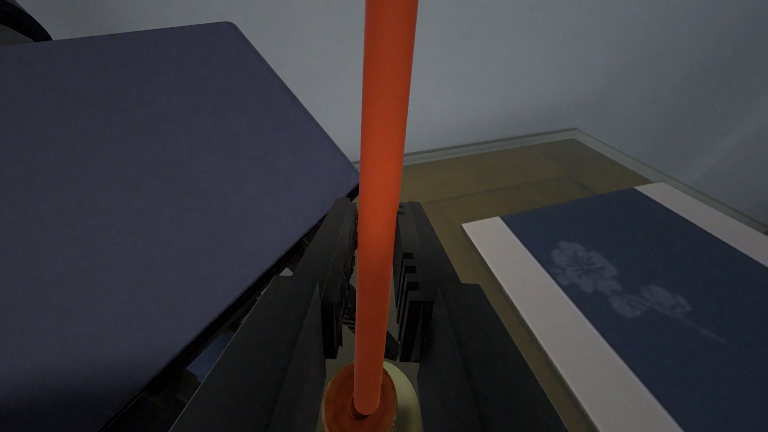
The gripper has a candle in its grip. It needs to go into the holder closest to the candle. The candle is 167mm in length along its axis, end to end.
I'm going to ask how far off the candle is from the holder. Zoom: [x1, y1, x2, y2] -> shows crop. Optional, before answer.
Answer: [300, 272, 460, 432]
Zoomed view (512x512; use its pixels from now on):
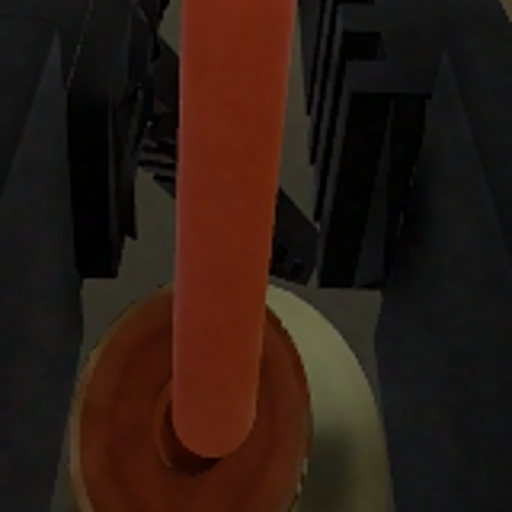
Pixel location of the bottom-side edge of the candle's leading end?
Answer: x=211, y=462
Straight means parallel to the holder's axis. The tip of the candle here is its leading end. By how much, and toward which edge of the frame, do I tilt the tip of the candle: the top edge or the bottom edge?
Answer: 20° toward the top edge
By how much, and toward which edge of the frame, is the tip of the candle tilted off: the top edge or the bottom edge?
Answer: 20° toward the bottom edge
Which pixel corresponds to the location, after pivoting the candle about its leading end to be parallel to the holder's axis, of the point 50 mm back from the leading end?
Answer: x=163, y=331
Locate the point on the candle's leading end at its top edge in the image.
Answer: x=215, y=366
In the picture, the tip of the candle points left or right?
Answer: left
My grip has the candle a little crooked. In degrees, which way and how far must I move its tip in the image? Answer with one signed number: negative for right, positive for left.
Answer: -6°
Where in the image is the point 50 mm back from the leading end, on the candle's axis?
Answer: x=229, y=152
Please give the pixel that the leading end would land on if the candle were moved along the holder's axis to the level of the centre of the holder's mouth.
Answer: x=216, y=416
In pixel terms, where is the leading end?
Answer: x=213, y=411
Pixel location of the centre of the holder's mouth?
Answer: x=190, y=415
